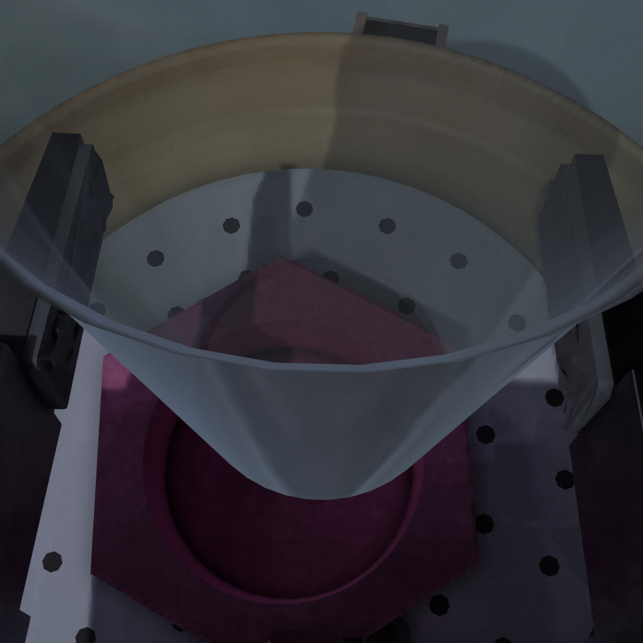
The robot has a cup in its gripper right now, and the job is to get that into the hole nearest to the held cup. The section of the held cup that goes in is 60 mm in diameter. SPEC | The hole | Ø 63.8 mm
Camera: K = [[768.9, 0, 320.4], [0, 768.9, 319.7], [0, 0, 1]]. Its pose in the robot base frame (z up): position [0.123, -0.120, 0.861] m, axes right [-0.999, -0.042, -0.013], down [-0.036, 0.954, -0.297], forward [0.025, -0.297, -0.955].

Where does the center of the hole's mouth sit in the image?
[283, 454]
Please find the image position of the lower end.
[321, 373]
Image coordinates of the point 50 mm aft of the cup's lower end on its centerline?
[322, 268]
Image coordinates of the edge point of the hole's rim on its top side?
[285, 320]
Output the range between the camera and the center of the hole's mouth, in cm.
17.8 cm
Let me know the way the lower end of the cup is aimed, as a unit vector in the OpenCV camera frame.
[0.00, 0.40, 0.92]
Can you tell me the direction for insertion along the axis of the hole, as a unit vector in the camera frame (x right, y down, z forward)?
[0.01, 0.30, 0.95]
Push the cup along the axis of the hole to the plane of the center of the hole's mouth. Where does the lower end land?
[322, 384]
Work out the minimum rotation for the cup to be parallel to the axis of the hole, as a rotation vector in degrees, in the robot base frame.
[-6, 1, 0]
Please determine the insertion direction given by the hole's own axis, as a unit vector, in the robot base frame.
[0.00, 0.00, -1.00]
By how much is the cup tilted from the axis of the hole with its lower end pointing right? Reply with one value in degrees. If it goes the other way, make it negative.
-1
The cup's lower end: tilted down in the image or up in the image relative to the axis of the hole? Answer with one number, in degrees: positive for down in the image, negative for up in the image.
+6
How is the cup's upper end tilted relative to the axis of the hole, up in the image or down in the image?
up
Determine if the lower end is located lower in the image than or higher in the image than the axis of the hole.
higher
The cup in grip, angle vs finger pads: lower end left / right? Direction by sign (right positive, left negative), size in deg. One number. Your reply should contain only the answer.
+1
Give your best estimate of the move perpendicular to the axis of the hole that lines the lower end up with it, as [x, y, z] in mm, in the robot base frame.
[8.3, 16.6, 0.0]
